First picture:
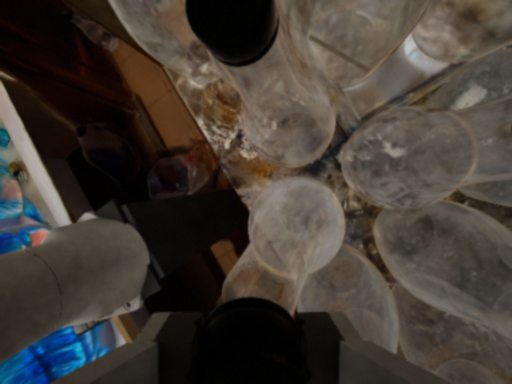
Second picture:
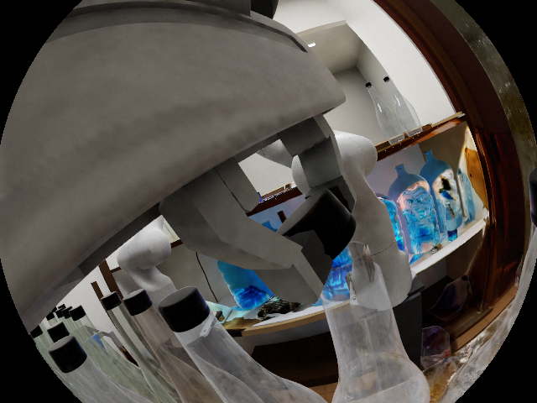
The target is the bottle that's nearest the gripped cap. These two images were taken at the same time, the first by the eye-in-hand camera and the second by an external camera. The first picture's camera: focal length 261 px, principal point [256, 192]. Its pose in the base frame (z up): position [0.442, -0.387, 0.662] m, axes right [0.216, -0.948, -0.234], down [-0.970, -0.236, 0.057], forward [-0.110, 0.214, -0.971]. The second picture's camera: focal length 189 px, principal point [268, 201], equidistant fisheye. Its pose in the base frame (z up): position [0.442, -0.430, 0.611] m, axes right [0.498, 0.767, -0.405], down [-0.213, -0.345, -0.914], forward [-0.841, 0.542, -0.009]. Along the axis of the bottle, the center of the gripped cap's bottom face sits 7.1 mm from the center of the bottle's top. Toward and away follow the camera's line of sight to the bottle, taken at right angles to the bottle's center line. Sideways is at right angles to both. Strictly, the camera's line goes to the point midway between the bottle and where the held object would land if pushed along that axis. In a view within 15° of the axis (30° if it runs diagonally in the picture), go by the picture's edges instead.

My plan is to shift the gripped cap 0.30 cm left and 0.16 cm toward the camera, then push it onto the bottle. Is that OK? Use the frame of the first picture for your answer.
No. Swing the gripped cap's back end 19.3 degrees left and 8.4 degrees toward the camera, pivoting on its leading end. Then make that move, and push it straight on.
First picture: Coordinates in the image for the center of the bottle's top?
[249, 314]
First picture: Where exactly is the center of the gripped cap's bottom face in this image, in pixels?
[249, 335]
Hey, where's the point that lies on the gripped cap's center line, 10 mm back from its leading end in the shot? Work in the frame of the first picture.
[249, 365]
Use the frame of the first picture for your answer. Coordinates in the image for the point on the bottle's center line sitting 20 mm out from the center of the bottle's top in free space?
[229, 352]
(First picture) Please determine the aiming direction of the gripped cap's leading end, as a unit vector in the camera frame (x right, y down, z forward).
[-0.02, -0.32, 0.95]
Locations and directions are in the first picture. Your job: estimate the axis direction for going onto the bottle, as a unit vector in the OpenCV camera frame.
[0.23, -0.06, 0.97]
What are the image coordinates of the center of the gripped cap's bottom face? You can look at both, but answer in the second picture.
[327, 243]
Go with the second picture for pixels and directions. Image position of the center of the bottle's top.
[340, 254]
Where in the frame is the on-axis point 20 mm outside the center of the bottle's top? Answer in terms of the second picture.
[323, 211]
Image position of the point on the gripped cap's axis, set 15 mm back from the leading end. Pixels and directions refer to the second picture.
[303, 217]
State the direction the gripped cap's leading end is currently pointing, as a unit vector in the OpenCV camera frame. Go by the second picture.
[0.71, 0.71, 0.00]
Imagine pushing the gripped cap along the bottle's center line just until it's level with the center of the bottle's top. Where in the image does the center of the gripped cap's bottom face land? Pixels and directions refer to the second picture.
[333, 258]
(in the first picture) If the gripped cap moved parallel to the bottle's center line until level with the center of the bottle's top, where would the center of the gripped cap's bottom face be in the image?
[254, 323]
